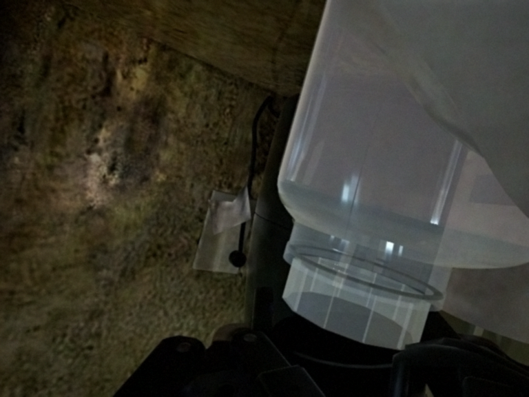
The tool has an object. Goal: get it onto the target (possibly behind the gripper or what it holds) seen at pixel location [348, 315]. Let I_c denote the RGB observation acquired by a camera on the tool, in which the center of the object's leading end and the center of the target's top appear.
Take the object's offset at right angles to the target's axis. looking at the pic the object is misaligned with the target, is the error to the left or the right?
to the right
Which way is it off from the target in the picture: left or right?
Right
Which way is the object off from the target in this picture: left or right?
right
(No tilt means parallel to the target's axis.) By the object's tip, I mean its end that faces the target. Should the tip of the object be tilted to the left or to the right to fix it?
The tip should be tilted to the right.
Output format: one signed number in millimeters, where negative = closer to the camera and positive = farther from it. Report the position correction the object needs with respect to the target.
-2.7
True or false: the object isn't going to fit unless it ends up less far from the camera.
True
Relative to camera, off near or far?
Far
